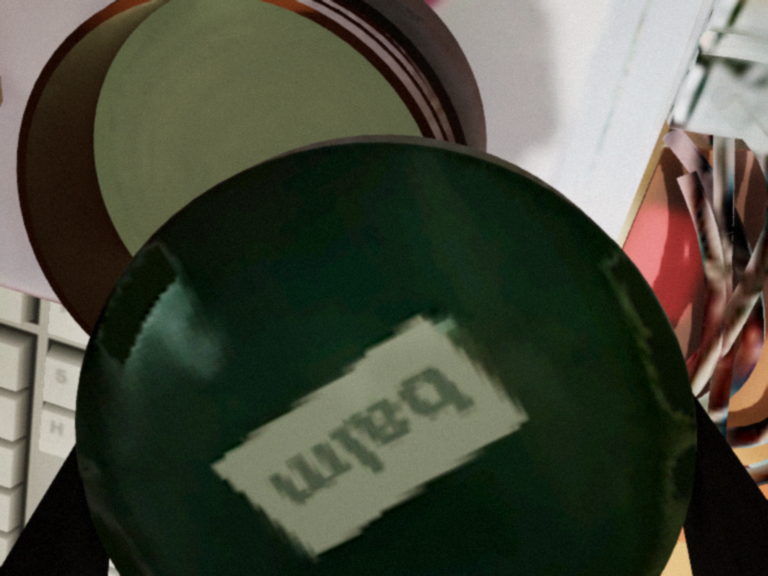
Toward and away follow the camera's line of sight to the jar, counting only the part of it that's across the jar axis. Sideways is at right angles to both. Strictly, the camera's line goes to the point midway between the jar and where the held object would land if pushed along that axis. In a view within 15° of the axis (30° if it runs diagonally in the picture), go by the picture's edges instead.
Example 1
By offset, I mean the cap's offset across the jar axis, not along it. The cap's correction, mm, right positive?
-36 mm

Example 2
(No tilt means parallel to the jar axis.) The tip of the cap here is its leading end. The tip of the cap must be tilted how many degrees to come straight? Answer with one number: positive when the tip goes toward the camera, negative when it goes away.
+13°

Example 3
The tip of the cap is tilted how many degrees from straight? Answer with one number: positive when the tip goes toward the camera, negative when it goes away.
-13°

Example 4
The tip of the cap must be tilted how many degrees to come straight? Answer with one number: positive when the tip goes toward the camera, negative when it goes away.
+13°

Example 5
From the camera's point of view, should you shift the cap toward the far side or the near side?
The near side

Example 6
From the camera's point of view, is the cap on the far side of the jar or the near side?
The far side
